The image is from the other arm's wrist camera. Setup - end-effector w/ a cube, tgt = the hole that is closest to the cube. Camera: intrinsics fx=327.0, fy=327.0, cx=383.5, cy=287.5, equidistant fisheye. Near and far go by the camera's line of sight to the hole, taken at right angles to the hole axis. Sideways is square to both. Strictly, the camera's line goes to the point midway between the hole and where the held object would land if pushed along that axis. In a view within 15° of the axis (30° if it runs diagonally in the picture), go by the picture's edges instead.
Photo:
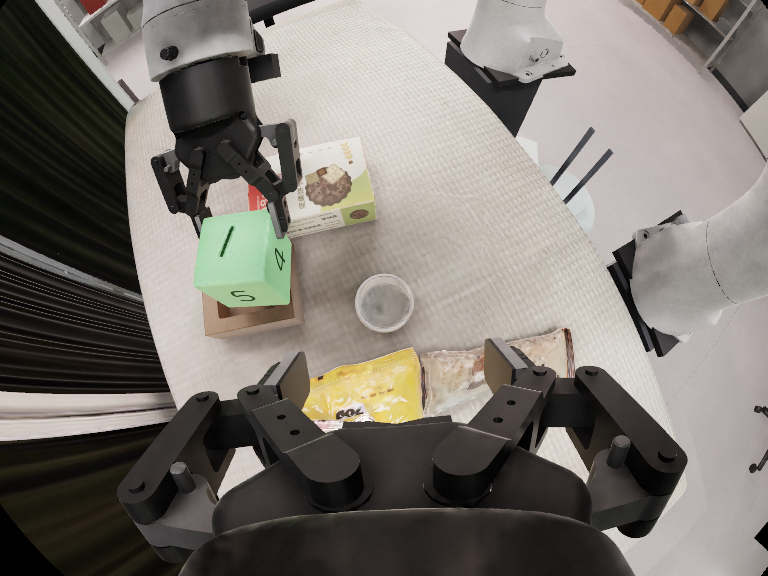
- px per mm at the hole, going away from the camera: 0.7
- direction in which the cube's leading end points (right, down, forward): [0.05, 0.32, 0.95]
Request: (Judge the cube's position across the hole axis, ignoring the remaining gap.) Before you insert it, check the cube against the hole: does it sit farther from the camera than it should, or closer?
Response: Closer
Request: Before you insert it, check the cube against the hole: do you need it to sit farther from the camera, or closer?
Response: Farther
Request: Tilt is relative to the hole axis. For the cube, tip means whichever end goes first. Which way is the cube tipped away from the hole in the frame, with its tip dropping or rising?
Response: dropping
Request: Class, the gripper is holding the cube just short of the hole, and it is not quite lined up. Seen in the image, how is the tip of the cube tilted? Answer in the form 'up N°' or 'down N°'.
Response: down 4°
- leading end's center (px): (259, 274)
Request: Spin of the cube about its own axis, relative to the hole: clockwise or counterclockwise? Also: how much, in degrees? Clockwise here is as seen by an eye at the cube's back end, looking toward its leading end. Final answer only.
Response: clockwise, 9°
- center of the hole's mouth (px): (242, 283)
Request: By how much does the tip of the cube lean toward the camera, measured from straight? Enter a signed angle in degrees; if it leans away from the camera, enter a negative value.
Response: 3°
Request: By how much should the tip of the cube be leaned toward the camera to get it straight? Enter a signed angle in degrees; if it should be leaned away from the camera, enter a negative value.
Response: -3°
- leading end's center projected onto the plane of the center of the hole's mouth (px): (267, 280)
